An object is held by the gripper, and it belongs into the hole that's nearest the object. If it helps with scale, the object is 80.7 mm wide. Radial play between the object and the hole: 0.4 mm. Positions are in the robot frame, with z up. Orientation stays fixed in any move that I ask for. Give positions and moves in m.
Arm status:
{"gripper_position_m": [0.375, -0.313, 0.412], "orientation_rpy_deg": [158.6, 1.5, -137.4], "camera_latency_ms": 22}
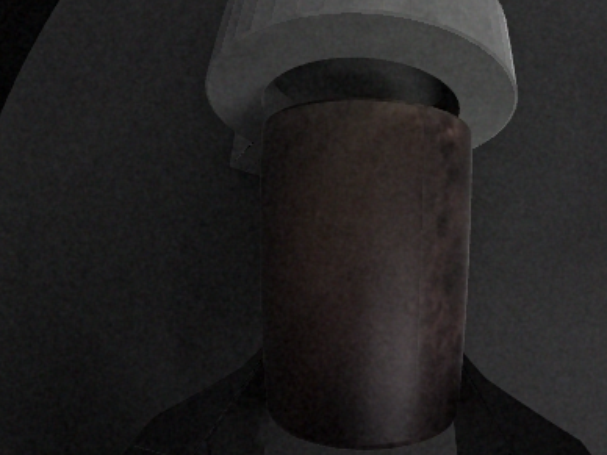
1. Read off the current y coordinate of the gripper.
-0.313 m
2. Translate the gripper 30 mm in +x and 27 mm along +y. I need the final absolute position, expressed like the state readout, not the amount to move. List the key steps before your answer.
Now at [0.375, -0.313, 0.412]
Move by [0.030, 0.027, 0.000]
x: 0.375 + 0.030 = 0.405
y: -0.313 + 0.027 = -0.286
z: 0.412 + 0.000 = 0.412
So: [0.405, -0.286, 0.412]
